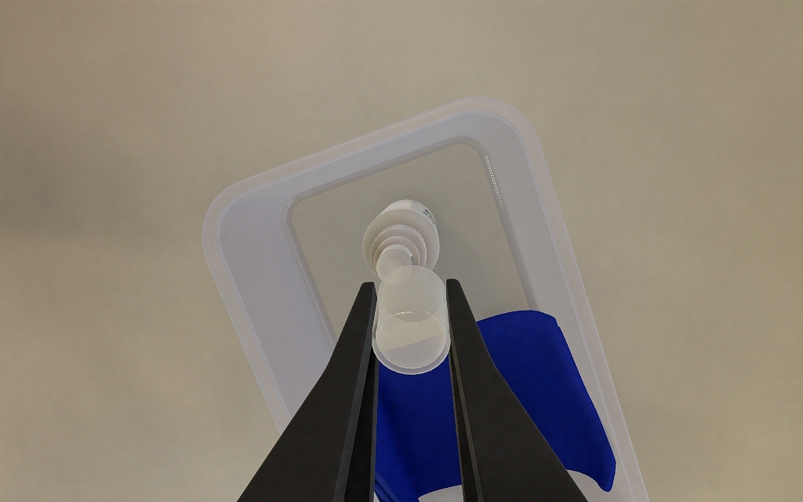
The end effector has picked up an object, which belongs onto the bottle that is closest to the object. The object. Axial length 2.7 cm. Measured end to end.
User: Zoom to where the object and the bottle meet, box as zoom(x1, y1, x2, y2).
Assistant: zoom(350, 250, 490, 390)
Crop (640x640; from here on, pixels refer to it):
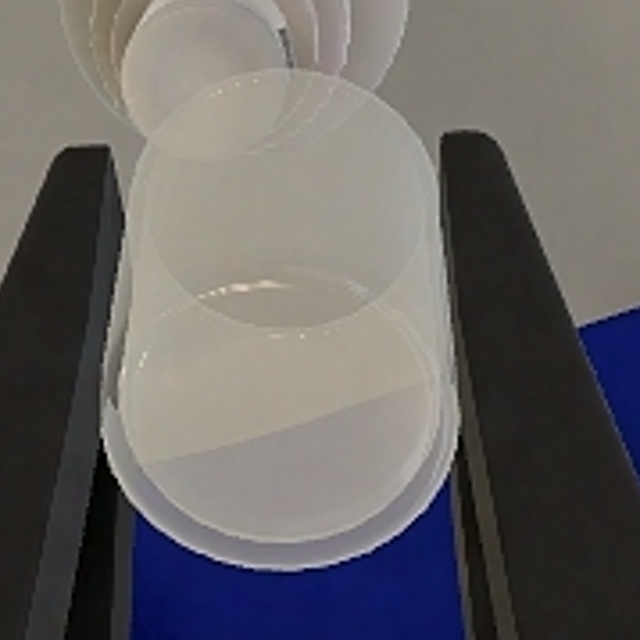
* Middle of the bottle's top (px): (203, 81)
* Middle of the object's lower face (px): (284, 206)
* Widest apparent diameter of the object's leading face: 310 px
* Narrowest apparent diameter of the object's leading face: 272 px
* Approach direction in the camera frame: [0.05, -0.17, 0.98]
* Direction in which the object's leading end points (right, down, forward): [0.03, -0.40, 0.92]
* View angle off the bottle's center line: 12°
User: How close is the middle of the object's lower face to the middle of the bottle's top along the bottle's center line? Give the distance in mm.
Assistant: Unclear when looking along the axis: about 16 to 34 mm. A look from the side would help.
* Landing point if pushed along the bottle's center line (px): (292, 126)
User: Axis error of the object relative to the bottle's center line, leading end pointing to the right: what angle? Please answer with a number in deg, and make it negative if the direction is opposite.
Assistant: -1
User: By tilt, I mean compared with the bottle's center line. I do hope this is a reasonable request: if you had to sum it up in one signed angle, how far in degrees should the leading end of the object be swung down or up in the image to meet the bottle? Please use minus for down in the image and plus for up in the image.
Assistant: -14°
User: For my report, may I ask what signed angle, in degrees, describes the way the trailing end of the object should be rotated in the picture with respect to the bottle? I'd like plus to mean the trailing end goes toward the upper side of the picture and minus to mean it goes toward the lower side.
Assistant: +14°
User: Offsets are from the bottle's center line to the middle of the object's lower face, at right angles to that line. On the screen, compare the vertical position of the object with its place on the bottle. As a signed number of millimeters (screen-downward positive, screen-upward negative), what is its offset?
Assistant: +3.6 mm
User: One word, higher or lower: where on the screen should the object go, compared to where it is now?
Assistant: higher
